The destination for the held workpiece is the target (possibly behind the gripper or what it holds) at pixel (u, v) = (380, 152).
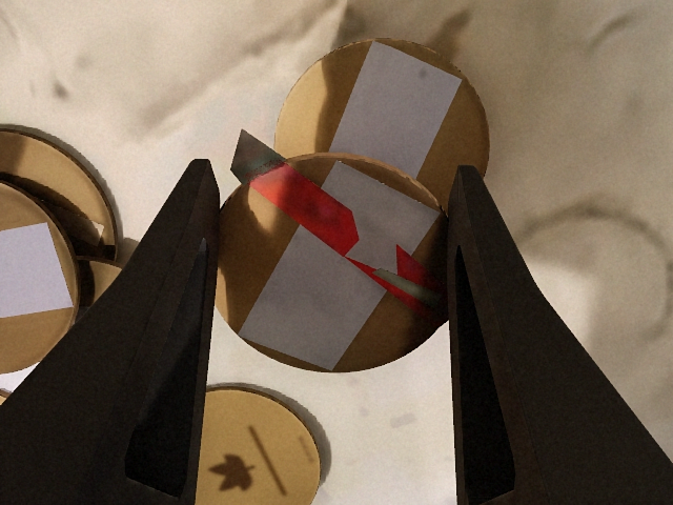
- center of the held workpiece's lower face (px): (332, 271)
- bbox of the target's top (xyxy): [273, 38, 490, 252]
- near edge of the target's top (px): (382, 38)
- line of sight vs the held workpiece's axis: 32°
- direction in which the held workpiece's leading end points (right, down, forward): [0.03, -0.51, 0.86]
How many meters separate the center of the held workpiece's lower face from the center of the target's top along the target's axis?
Hard to tell from nearly end-on: about 0.0220 to 0.0400 m. A look from the side would help.
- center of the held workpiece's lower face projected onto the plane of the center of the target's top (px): (337, 218)
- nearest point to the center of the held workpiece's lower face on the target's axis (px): (385, 192)
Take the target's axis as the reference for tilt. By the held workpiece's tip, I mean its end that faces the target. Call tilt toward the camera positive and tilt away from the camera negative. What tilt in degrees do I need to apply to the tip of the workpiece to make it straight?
-8°
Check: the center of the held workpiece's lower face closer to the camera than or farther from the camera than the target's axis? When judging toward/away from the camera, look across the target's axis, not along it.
farther
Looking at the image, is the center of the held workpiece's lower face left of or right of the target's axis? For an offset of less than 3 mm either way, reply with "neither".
left
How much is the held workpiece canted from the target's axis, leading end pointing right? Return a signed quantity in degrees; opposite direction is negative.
0
